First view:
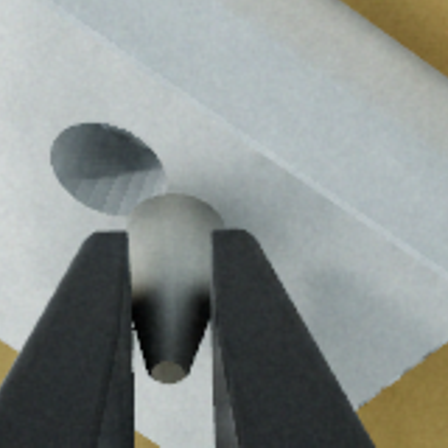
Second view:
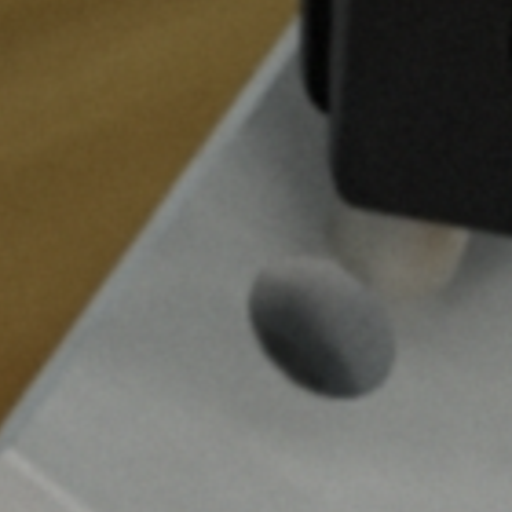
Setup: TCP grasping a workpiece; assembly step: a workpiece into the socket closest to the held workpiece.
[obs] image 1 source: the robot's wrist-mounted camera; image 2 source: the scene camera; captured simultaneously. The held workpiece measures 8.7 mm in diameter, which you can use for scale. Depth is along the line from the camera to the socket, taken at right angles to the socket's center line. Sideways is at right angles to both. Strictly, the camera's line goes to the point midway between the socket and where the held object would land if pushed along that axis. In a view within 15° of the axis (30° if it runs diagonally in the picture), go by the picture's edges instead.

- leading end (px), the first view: [174, 233]
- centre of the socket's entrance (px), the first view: [107, 170]
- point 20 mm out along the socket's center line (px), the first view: [18, 364]
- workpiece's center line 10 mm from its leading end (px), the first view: [170, 326]
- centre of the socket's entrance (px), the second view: [322, 326]
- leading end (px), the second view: [386, 250]
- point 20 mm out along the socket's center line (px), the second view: [474, 167]
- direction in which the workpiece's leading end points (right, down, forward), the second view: [-0.41, 0.70, 0.59]
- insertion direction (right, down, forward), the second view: [-0.51, 0.49, 0.71]
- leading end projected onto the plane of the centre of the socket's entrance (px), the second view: [377, 259]
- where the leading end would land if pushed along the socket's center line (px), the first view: [178, 223]

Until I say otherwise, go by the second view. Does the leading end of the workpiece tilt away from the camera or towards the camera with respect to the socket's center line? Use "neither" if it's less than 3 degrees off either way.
towards

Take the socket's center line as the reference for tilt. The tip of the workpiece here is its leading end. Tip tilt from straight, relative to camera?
8.8° toward the camera.

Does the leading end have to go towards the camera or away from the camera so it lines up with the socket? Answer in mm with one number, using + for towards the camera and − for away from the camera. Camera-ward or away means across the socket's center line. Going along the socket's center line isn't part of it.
7.6

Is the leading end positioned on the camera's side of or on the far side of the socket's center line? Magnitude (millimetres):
far side, 7.6 mm

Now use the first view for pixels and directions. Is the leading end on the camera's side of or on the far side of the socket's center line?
far side

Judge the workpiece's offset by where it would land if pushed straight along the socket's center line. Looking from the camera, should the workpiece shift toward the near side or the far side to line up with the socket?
Near side
